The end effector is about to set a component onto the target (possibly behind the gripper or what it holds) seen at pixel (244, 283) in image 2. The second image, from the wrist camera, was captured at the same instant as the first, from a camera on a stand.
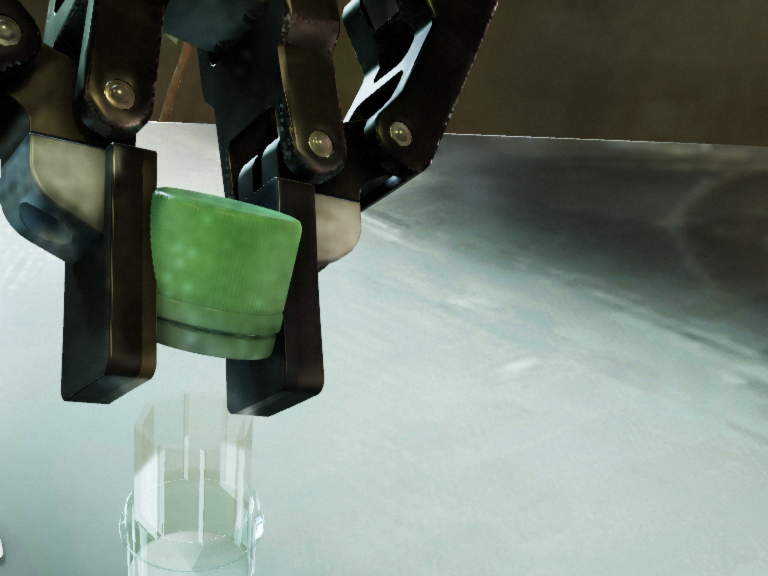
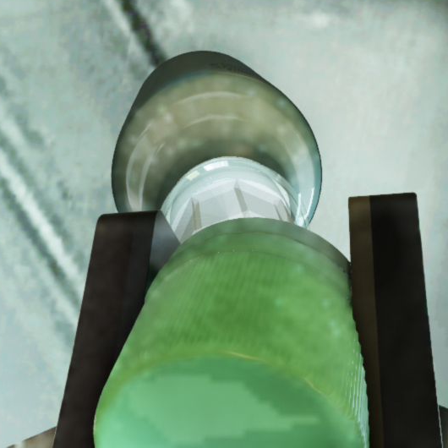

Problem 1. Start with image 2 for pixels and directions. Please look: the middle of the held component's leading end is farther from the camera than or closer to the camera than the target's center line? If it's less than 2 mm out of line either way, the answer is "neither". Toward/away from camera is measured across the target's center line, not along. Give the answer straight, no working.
Closer

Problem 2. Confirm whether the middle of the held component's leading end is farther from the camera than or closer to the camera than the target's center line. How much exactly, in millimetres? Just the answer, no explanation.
2.9 mm closer

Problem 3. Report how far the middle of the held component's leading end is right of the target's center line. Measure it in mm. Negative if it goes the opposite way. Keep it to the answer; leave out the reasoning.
1.2

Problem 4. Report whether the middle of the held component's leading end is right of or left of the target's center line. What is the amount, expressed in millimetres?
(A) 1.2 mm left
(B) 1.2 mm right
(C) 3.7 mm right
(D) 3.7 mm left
B

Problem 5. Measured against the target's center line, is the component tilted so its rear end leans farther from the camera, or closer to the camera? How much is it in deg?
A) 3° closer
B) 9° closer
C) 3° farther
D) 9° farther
D

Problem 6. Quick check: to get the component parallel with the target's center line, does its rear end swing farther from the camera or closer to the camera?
Closer
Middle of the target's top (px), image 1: (194, 419)
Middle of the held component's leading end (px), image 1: (197, 338)
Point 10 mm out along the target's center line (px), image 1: (195, 369)
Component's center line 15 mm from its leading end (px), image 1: (218, 250)
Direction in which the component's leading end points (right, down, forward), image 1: [-0.24, 0.96, 0.11]
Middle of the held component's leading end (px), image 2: (262, 311)
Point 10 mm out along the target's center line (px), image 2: (252, 311)
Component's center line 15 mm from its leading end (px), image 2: (240, 402)
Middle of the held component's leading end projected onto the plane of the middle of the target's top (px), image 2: (247, 261)
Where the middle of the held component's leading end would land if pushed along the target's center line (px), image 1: (196, 429)

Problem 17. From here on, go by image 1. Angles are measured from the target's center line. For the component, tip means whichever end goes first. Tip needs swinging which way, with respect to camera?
Away from the camera.

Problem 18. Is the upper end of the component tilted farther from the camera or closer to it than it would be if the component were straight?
farther

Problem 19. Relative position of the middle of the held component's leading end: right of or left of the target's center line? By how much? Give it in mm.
0.2 mm right
